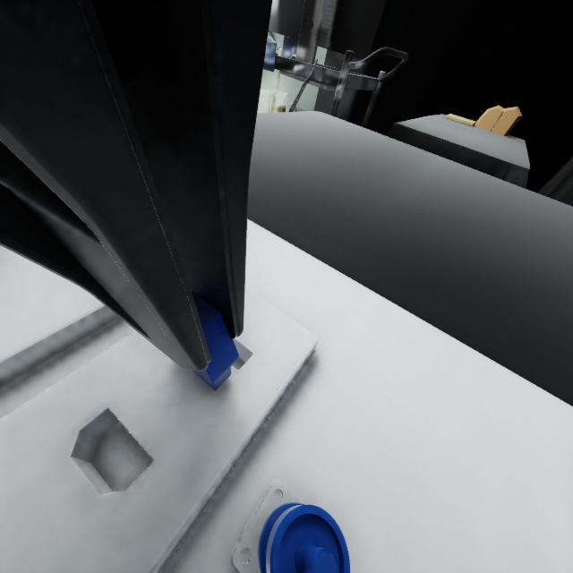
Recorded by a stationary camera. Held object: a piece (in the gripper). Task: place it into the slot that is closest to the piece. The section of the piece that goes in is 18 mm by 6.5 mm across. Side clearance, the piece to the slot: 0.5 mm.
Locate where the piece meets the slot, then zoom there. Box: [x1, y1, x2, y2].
[120, 290, 300, 470]
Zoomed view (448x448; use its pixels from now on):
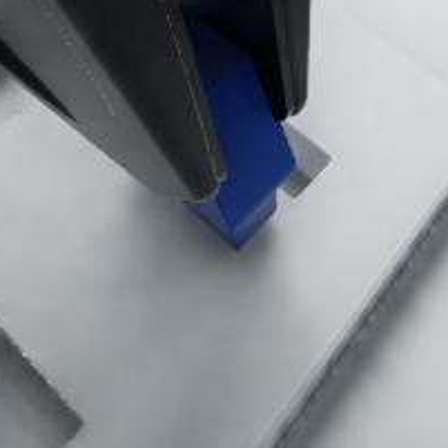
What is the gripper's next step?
Shift the piece 7 mm right and 6 mm to the far side. Then guide it straight in.
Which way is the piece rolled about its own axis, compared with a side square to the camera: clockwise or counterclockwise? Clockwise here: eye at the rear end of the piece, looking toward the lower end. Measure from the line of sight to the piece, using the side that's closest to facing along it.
counterclockwise
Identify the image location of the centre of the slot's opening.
[260, 134]
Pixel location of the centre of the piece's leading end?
[204, 183]
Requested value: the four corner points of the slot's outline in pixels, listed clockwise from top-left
[187, 111], [229, 76], [333, 158], [294, 200]
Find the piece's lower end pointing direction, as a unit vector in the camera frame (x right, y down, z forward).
[-0.17, 0.69, 0.71]
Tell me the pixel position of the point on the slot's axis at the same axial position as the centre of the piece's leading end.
[260, 128]
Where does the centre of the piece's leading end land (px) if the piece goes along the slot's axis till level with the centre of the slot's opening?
[205, 189]
